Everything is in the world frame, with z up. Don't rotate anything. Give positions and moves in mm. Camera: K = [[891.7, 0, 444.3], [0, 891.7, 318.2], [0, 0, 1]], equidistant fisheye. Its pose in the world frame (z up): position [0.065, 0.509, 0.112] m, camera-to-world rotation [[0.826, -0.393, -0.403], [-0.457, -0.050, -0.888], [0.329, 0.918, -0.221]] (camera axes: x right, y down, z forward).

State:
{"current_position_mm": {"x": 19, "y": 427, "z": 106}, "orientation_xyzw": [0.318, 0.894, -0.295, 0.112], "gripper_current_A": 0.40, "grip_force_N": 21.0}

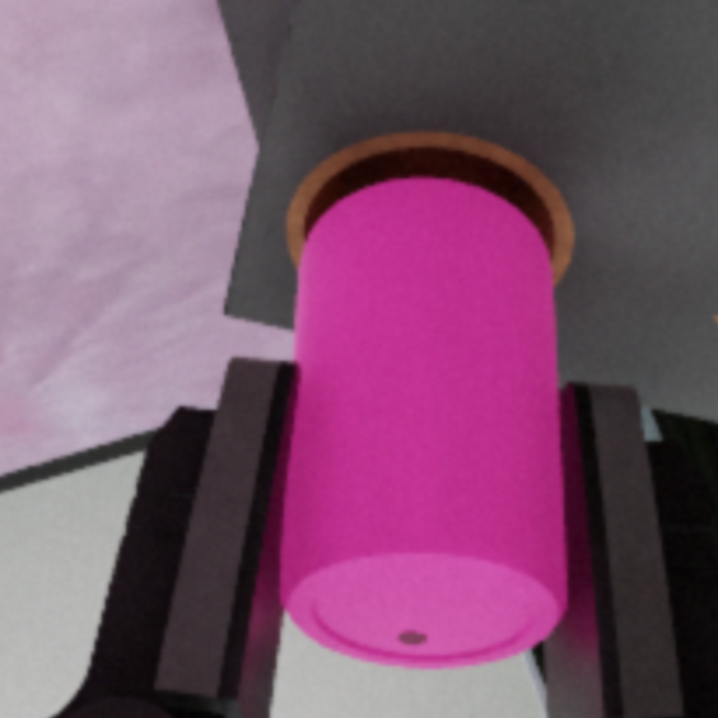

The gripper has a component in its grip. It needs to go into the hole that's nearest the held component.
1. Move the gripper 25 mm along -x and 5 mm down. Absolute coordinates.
{"x": -6, "y": 427, "z": 101}
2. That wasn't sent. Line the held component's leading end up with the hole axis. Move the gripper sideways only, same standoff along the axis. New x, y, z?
{"x": 19, "y": 427, "z": 106}
